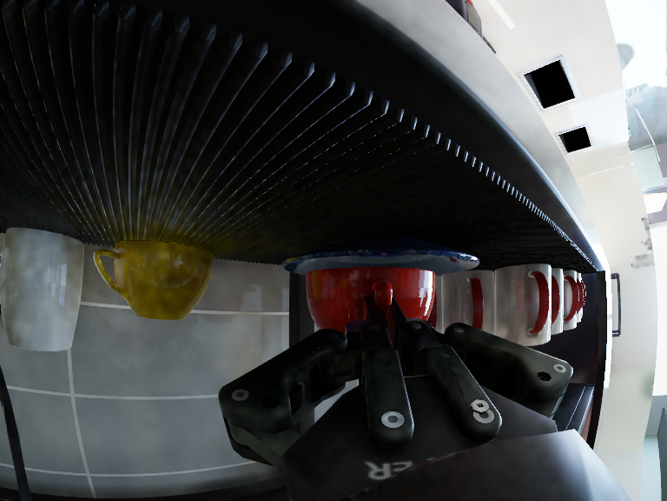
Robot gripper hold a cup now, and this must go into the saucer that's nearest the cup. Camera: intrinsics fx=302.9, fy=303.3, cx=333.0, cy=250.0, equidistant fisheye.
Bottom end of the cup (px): [370, 273]
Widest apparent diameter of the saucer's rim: 184 px
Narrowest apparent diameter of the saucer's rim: 22 px
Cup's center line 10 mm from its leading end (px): [370, 287]
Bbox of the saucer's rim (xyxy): [285, 254, 469, 276]
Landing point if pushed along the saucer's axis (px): [370, 269]
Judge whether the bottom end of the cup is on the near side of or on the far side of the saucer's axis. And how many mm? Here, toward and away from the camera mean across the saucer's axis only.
Hard to tell from this view: probably between 20 mm to the near side and 7 mm to the far side. A closer look or another angle would help.
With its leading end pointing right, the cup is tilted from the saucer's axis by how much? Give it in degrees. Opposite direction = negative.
+1
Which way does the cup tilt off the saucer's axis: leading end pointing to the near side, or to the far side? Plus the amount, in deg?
0 degrees
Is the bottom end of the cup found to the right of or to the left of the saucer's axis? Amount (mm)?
5 mm left
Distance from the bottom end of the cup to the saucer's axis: 6 mm
